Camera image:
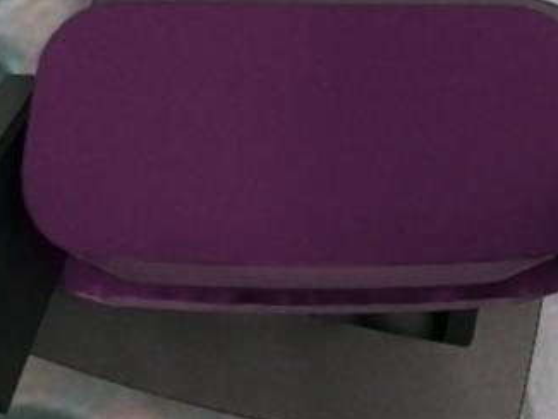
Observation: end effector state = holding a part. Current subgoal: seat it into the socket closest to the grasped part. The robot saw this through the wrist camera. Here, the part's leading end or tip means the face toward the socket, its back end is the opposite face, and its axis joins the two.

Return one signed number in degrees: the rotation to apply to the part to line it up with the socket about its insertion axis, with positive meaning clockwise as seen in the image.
14

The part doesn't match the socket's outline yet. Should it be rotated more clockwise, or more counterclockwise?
It should be rotated more clockwise.

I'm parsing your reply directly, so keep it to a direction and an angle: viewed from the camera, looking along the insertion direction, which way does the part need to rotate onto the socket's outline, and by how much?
clockwise 14°

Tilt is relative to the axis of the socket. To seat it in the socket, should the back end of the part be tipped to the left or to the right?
right

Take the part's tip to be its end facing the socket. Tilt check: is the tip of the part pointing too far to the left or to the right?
right

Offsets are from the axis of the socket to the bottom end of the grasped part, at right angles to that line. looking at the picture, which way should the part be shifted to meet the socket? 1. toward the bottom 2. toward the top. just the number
2

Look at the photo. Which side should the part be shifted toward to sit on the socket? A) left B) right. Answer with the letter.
B

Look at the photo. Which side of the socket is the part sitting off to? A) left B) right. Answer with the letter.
A

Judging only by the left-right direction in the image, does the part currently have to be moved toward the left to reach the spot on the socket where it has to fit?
No

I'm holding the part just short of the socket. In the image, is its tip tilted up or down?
Down
